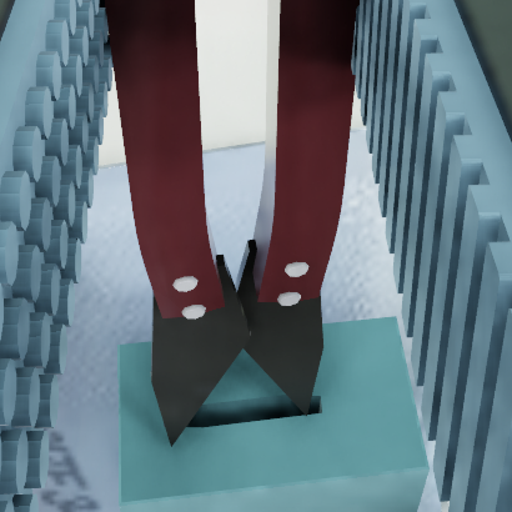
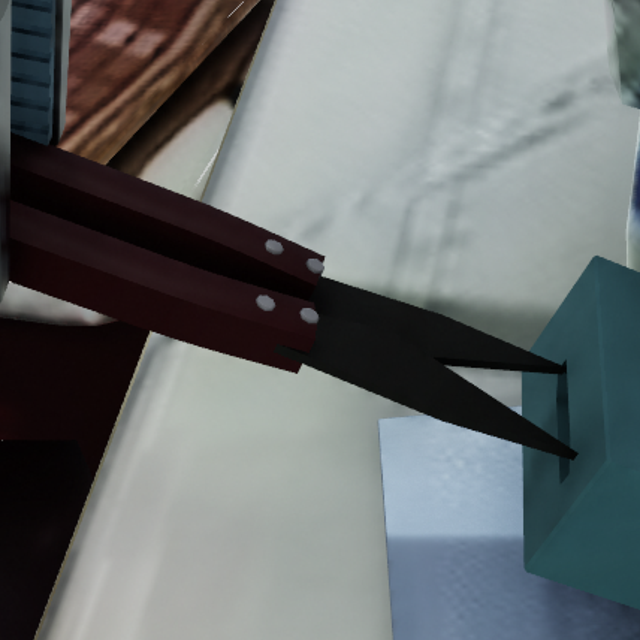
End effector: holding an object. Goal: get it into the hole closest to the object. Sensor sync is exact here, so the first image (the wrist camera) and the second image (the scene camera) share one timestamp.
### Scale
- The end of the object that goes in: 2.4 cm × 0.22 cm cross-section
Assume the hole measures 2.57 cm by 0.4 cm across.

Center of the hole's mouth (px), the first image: (243, 411)
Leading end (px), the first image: (239, 426)
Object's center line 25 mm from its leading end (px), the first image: (238, 349)
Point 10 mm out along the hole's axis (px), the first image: (242, 382)
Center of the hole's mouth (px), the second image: (563, 420)
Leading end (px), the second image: (570, 412)
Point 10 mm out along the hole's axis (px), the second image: (506, 399)
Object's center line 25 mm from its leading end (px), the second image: (424, 359)
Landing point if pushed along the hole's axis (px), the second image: (571, 413)
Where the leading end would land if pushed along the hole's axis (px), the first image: (239, 427)
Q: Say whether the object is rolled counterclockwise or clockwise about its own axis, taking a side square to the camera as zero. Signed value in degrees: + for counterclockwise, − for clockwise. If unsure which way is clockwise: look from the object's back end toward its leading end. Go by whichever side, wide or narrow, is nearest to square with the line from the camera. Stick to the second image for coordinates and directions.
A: -32
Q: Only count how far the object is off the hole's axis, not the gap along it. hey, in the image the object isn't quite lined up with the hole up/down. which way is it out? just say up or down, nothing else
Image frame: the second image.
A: up
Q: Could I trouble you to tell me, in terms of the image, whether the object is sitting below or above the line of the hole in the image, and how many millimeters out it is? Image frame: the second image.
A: Above, 1.5 mm
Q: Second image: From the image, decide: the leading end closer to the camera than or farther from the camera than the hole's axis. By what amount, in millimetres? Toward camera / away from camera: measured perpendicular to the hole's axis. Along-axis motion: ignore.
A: 2.3 mm closer
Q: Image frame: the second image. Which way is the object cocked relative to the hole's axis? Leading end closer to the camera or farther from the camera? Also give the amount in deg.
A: 1 degree closer
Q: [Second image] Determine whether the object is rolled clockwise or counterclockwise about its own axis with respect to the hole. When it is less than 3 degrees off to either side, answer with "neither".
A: Counterclockwise
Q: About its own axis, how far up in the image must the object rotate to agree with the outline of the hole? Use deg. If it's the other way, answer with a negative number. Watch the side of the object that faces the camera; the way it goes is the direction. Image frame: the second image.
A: -7
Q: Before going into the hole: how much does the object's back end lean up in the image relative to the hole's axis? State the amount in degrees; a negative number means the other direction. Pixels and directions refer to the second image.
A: 0
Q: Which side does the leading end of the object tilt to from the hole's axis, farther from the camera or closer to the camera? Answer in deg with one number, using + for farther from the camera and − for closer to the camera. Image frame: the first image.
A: 0
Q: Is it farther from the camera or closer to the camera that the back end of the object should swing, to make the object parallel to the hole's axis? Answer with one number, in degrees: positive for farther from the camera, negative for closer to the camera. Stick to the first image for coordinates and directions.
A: 0
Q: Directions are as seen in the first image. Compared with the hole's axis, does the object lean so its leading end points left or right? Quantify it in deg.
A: 0 degrees
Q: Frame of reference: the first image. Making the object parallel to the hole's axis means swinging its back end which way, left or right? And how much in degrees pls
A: 0 degrees
